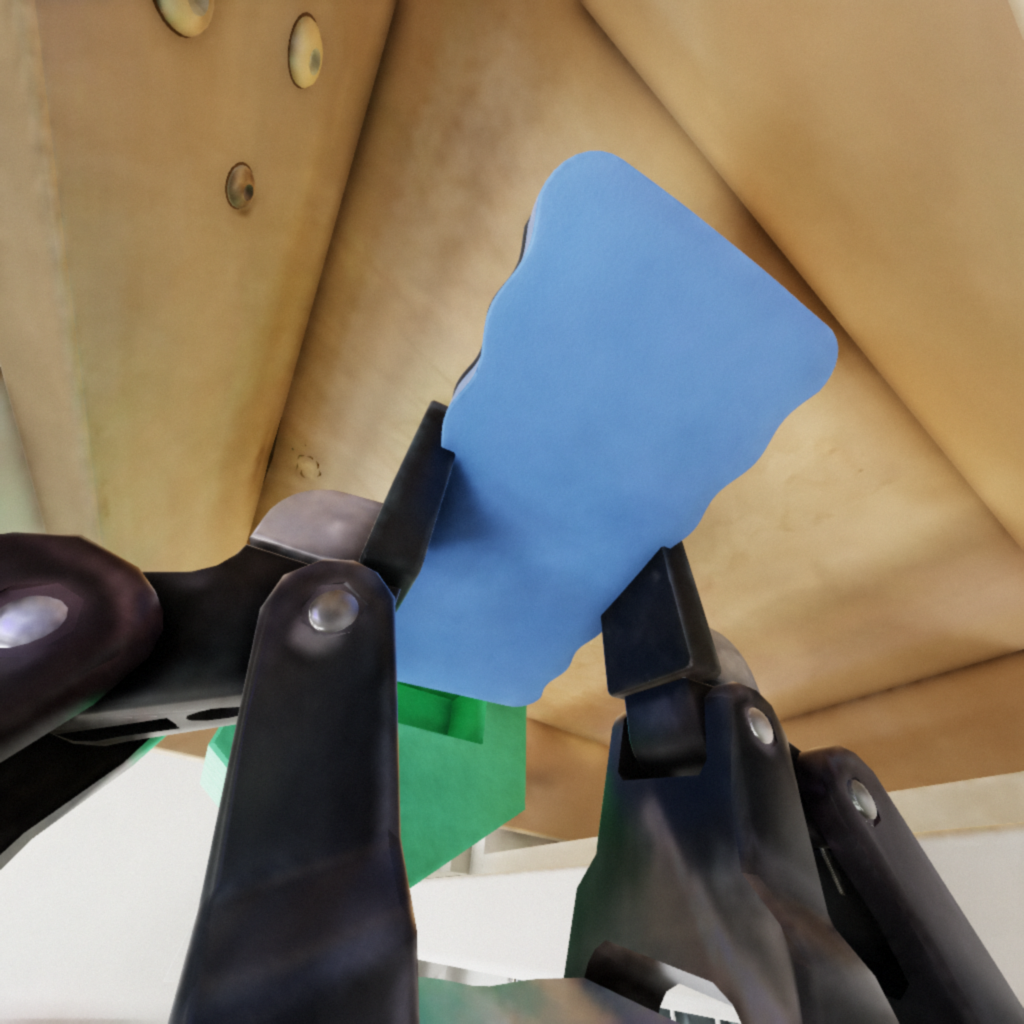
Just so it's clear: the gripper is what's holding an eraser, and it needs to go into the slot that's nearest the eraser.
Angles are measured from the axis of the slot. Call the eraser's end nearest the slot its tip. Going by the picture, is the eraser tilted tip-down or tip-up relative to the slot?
tip-down
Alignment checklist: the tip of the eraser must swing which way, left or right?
left
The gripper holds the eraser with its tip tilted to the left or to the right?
The tip is tilted to the right.
